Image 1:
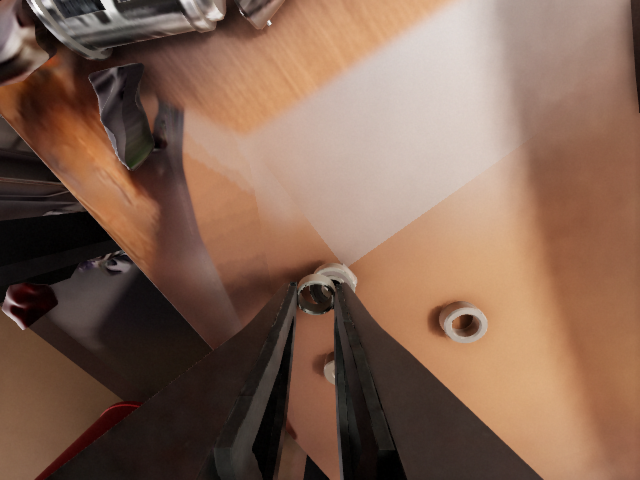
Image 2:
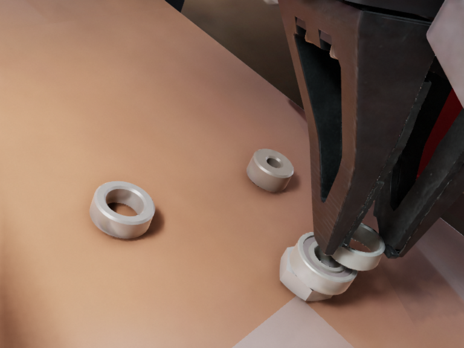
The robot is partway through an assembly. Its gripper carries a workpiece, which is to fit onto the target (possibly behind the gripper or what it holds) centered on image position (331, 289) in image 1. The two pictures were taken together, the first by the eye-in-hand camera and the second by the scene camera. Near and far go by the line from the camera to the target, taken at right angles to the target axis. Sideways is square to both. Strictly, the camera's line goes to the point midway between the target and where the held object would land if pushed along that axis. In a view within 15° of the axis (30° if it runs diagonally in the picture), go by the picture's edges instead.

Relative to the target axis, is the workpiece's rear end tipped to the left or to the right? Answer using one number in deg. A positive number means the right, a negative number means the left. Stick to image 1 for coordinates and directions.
7
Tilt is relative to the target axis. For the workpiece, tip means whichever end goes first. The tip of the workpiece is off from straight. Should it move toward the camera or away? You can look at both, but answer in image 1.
away
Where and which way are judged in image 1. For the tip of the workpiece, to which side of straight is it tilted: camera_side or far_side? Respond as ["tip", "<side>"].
["tip", "camera_side"]
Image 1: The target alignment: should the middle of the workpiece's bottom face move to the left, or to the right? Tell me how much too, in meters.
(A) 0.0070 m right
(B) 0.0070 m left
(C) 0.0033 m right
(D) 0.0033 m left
A
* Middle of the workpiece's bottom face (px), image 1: [316, 290]
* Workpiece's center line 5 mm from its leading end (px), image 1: [315, 296]
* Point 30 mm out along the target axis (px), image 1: [326, 330]
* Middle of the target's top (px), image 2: [328, 255]
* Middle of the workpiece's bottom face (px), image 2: [351, 253]
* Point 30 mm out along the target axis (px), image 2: [372, 186]
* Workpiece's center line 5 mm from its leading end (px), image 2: [357, 241]
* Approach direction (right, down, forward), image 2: [-0.34, 0.75, 0.57]
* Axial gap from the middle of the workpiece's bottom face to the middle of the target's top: 0.0027 m
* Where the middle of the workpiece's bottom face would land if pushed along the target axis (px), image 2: [348, 259]
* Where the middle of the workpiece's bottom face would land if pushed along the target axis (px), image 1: [316, 287]
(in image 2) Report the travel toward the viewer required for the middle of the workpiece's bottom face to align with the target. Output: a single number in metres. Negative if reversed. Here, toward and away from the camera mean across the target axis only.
0.0040
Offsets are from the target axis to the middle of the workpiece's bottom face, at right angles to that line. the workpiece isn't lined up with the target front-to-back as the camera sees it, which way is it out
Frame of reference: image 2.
back, away from the camera
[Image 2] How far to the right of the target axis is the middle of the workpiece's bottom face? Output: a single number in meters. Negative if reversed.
0.0058
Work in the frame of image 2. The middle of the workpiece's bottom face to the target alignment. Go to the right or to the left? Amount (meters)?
0.0058 m left
